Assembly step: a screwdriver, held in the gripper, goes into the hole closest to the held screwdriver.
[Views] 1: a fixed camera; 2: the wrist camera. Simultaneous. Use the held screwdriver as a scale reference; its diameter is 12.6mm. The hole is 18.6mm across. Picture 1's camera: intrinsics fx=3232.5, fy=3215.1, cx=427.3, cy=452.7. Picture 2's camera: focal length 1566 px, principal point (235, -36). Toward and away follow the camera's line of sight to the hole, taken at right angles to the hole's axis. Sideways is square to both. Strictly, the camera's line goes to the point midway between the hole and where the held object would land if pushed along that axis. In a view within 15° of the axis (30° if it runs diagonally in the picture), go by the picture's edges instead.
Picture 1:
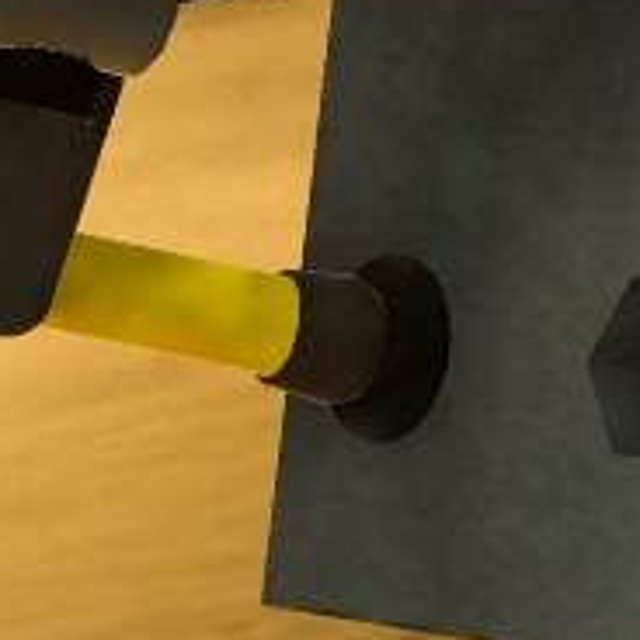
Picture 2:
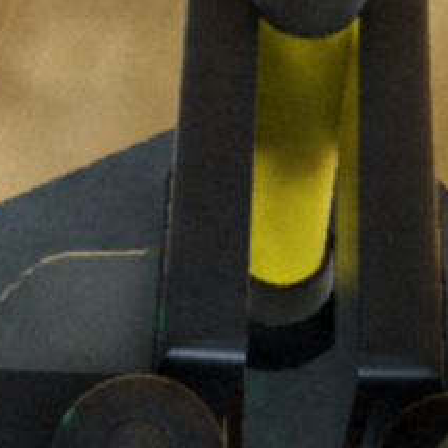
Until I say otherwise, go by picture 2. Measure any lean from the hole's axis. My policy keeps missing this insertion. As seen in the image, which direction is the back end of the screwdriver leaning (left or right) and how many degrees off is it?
Right, 13 degrees
